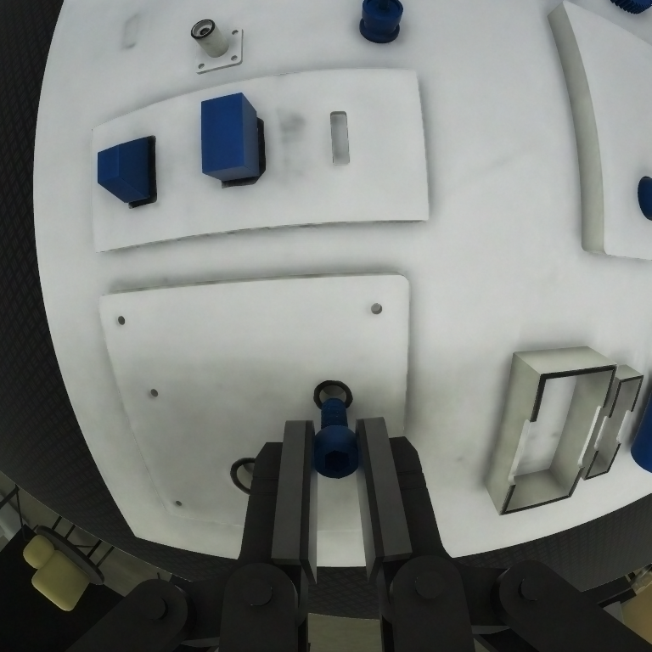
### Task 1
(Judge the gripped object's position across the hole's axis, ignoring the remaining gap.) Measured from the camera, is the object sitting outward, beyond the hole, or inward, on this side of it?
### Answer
Outward

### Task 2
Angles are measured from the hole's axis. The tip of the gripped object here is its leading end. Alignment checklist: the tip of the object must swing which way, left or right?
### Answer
right

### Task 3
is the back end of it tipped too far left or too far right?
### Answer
right

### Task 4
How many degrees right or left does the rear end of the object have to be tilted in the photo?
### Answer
3.6° left.
